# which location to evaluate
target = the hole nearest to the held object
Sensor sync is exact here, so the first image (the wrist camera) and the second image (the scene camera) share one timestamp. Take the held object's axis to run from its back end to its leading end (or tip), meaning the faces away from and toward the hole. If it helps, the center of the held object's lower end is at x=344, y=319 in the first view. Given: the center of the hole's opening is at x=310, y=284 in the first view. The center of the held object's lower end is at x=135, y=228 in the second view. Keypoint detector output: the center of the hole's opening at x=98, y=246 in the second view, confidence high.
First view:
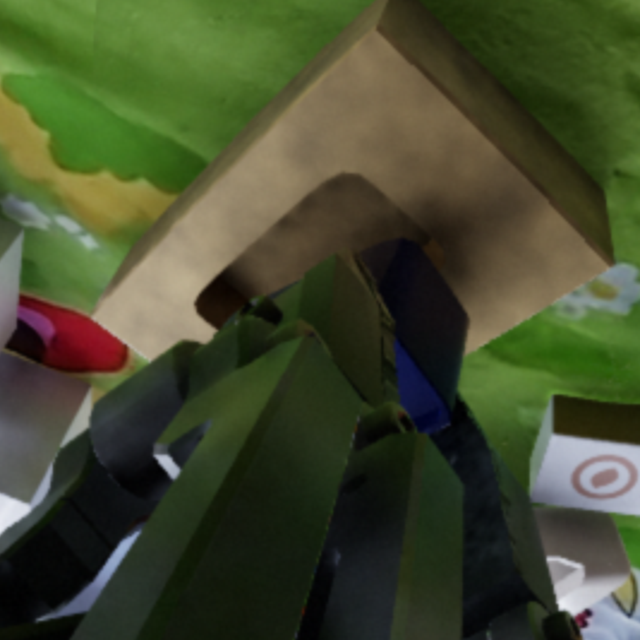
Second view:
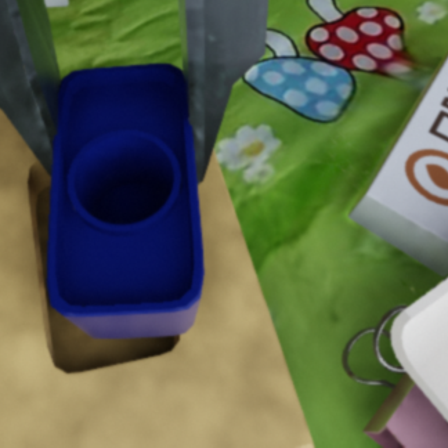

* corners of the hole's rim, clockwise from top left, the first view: x=184, y=305, x=346, y=160, x=458, y=261, x=283, y=380
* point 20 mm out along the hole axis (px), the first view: x=285, y=359
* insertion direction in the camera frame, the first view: [0.19, -0.68, 0.71]
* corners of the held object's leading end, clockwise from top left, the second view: x=83, y=139, x=183, y=132, x=199, y=336, x=79, y=342
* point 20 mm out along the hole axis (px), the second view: x=94, y=202
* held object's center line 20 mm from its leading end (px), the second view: x=125, y=186
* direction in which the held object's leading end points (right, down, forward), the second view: [0.08, 0.47, 0.88]
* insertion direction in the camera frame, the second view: [-0.03, 0.52, 0.85]
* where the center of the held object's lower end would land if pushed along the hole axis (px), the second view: x=135, y=234
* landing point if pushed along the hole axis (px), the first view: x=347, y=308
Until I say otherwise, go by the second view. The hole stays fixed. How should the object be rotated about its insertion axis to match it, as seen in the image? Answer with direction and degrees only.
counterclockwise 10 degrees
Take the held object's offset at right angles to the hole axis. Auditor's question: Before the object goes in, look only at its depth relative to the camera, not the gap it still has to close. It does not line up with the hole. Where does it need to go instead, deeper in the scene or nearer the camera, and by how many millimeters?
Nearer the camera, 2 mm
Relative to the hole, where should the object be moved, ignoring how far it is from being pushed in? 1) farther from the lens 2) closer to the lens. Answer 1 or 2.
2
